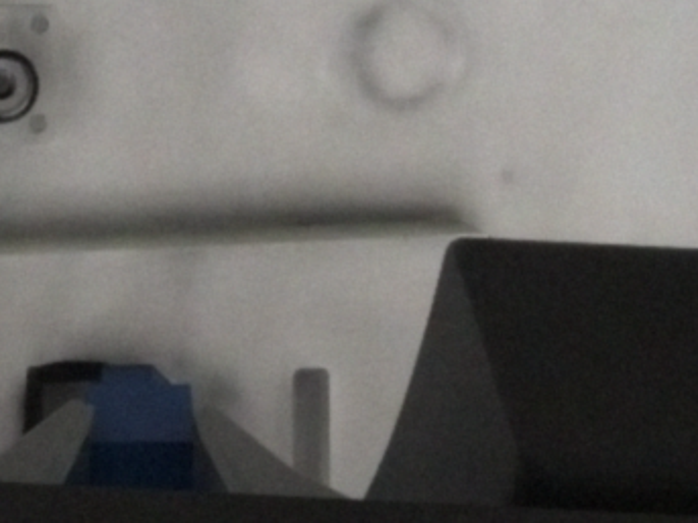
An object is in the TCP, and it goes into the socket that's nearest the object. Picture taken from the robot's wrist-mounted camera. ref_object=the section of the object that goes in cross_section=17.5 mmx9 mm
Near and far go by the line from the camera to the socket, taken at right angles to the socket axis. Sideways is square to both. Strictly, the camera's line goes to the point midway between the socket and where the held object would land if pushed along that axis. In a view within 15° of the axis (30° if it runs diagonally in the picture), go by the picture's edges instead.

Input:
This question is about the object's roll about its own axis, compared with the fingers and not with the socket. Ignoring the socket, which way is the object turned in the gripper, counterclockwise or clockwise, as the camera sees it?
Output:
It's turned counterclockwise in the gripper.
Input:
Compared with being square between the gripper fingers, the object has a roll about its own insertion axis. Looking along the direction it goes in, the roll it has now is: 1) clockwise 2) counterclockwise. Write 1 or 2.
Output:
2
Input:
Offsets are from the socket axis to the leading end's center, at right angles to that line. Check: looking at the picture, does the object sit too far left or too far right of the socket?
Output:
Too far right
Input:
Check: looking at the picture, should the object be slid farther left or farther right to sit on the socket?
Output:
Farther left
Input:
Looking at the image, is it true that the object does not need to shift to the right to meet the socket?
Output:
Yes
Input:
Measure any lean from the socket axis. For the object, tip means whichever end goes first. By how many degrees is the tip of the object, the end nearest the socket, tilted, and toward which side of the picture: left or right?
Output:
13° to the right
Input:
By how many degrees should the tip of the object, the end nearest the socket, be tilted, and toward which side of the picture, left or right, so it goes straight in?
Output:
13° to the left
